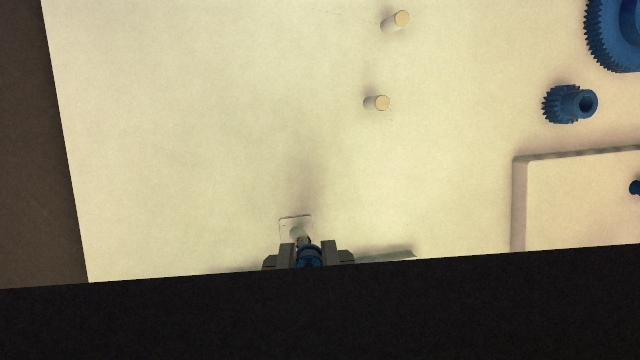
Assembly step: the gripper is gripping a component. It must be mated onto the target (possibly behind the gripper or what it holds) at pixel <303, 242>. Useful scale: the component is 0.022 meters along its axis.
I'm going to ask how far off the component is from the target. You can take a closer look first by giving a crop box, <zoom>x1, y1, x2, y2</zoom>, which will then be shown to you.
<zoom>260, 190, 360, 290</zoom>
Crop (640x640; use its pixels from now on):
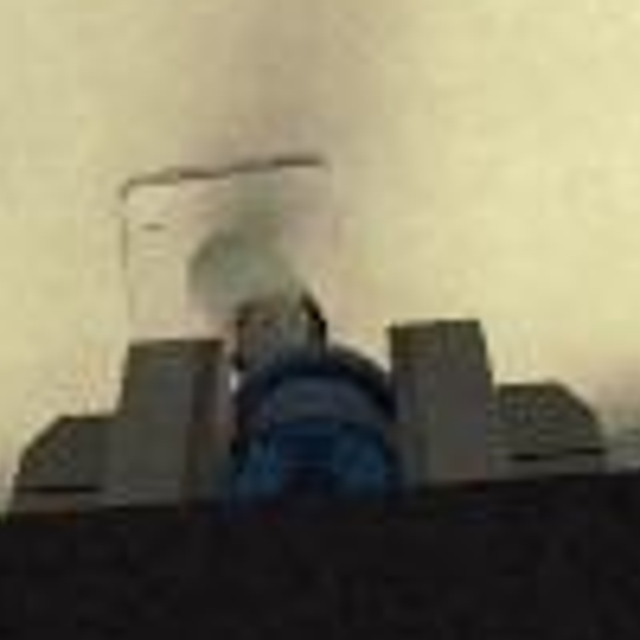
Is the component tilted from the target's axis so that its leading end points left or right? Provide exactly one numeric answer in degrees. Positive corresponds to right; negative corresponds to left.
13
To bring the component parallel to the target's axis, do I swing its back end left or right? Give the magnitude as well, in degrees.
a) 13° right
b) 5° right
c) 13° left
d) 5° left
a
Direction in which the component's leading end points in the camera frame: [-0.02, -0.19, 0.98]
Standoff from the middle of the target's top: 3.1 mm
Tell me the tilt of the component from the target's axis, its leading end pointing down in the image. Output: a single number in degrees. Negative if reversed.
-1
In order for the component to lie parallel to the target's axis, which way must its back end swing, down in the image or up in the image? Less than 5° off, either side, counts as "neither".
neither
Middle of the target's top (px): (277, 337)
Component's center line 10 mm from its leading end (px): (315, 479)
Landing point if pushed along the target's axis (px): (307, 413)
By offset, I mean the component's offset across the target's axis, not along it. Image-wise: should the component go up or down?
Up
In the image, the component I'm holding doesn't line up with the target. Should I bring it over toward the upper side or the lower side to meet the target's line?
upper
